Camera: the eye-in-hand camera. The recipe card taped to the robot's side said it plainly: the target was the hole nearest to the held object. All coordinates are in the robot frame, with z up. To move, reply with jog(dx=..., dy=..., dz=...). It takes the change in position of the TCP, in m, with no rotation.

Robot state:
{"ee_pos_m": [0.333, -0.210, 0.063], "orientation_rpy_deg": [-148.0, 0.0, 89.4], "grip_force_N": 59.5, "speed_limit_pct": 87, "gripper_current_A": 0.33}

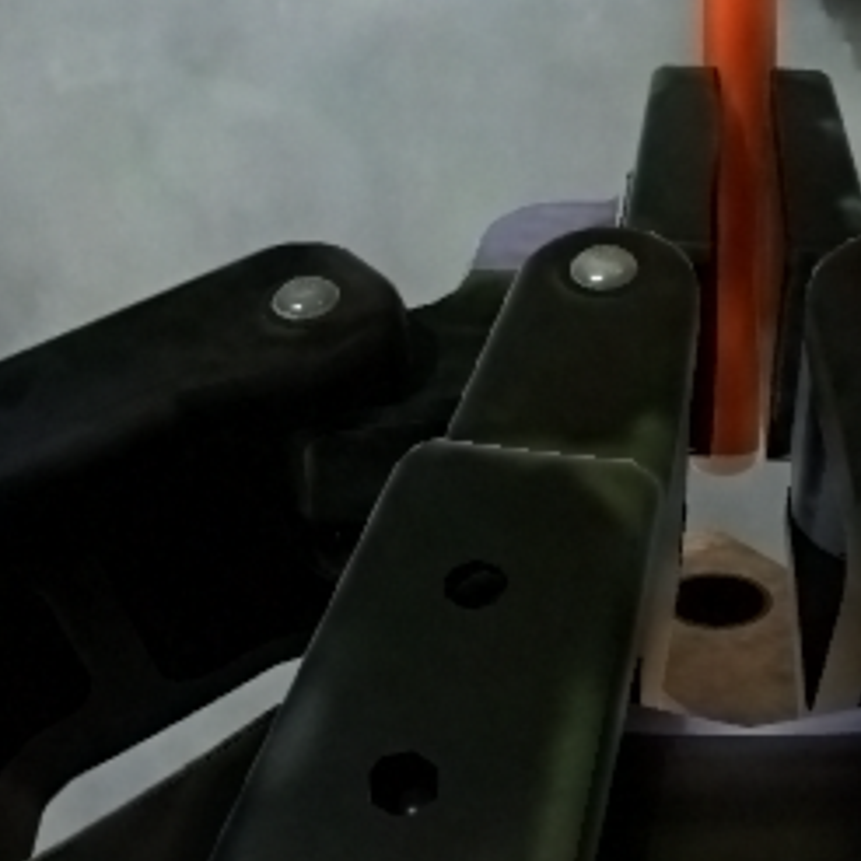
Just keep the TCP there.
jog(dx=0.000, dy=0.000, dz=0.000)
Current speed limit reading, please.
87%
